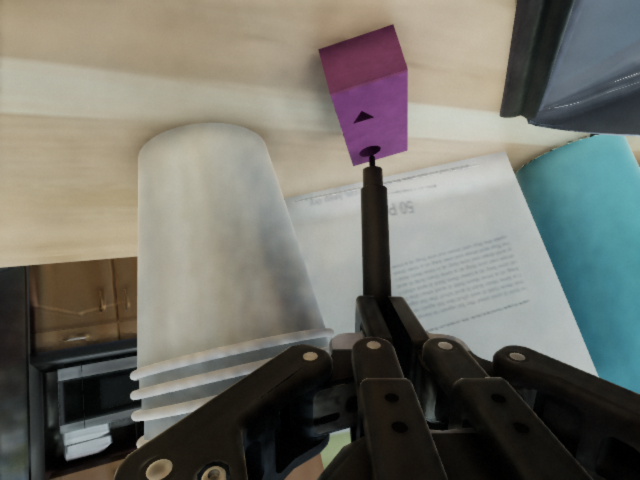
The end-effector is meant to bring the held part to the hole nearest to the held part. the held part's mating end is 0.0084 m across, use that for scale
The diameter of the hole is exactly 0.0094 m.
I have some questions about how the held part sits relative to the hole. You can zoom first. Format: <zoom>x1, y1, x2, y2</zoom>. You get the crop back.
<zoom>310, 110, 410, 210</zoom>
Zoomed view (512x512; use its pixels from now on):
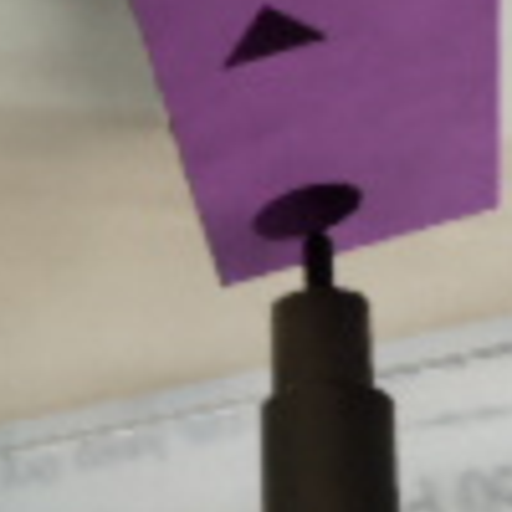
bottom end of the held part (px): (317, 231)
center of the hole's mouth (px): (306, 211)
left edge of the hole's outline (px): (251, 228)
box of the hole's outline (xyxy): [251, 182, 362, 239]
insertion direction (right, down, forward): [-0.22, -0.94, 0.26]
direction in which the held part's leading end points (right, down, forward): [0.00, -0.97, 0.25]
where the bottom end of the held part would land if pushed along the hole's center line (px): (313, 220)
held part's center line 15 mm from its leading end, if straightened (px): (362, 393)

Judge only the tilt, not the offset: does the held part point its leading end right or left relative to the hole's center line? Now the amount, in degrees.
right, 12 deg

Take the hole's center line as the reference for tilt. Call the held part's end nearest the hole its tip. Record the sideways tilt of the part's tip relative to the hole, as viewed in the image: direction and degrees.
Right, 12°
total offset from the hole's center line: 2.1 mm
